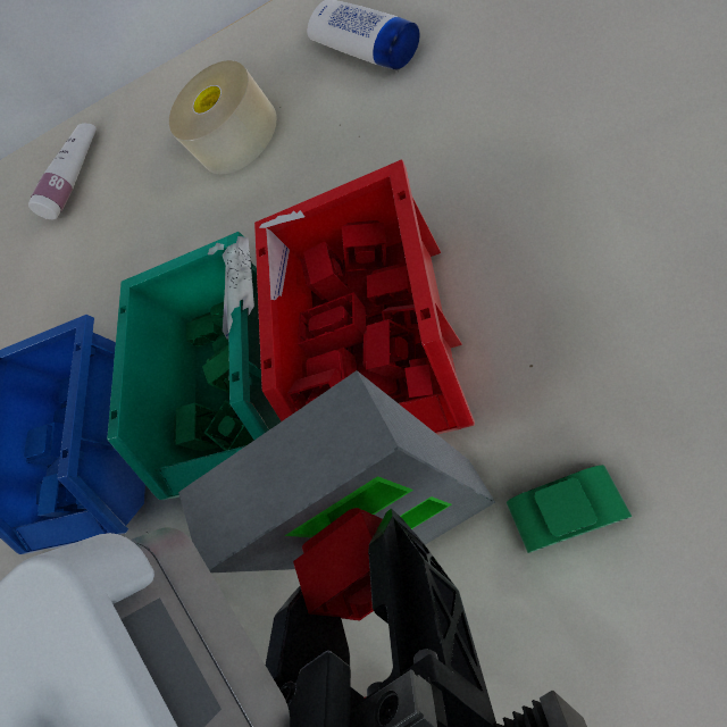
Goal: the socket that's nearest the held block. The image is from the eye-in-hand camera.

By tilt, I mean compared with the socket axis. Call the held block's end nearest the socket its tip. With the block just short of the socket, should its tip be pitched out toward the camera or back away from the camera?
Out toward the camera

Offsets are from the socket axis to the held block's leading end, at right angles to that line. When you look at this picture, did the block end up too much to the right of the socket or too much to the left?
left

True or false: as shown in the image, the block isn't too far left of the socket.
False

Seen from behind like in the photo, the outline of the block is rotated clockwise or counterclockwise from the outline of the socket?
counterclockwise

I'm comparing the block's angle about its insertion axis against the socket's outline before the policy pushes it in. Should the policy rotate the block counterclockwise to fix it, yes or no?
No.

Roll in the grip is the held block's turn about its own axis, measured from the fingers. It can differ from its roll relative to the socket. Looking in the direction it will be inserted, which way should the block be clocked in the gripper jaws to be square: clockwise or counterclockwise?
Counterclockwise

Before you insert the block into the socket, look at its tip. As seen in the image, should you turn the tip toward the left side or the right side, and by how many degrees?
The left side, 2.0 degrees
